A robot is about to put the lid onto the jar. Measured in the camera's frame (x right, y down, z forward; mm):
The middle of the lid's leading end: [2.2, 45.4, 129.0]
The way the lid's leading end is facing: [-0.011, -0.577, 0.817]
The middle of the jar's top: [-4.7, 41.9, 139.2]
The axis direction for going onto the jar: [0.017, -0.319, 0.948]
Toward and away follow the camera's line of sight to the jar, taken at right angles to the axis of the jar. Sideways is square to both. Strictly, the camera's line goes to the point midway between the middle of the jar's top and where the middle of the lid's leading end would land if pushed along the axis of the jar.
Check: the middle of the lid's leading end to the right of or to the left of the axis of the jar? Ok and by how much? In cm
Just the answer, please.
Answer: Right, 0.71 cm
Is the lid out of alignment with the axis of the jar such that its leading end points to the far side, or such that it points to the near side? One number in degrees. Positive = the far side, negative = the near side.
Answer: -17
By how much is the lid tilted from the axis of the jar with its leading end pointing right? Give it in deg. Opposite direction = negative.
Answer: -2
